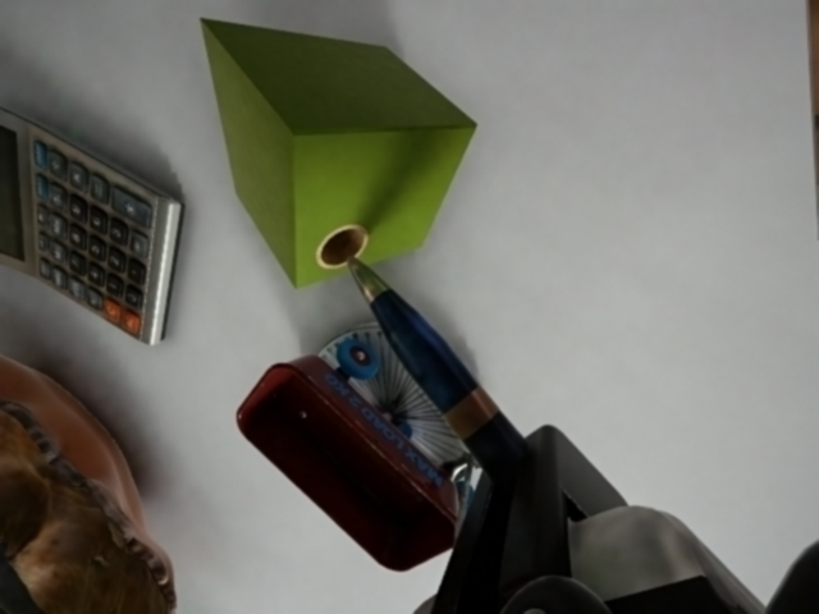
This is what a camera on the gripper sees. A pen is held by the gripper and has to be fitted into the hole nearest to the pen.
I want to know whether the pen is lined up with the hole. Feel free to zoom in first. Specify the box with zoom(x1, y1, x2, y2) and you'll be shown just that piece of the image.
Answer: zoom(260, 170, 470, 380)
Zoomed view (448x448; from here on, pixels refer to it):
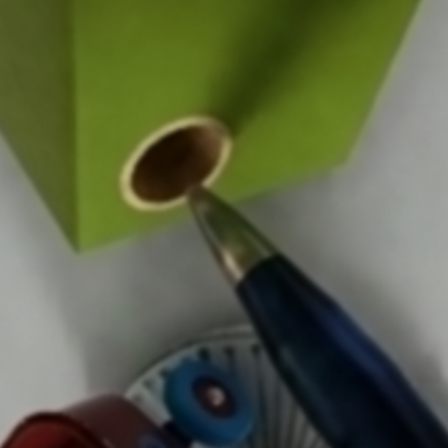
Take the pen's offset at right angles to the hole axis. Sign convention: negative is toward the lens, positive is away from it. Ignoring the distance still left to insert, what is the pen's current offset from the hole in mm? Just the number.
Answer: 1.6
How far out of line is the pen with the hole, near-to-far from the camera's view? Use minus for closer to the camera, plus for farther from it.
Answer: +1.6 mm
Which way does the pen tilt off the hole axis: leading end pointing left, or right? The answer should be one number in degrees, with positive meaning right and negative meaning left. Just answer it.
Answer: -1
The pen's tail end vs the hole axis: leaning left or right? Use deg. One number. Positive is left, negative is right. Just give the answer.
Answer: -1
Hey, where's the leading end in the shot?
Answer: (193, 189)
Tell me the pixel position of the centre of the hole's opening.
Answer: (178, 166)
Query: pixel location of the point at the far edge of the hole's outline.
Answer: (195, 189)
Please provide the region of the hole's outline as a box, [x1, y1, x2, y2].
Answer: [130, 125, 222, 203]
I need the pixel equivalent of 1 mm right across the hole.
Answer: 8.1
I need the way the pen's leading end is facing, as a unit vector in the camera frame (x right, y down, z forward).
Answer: [-0.60, -0.73, 0.32]
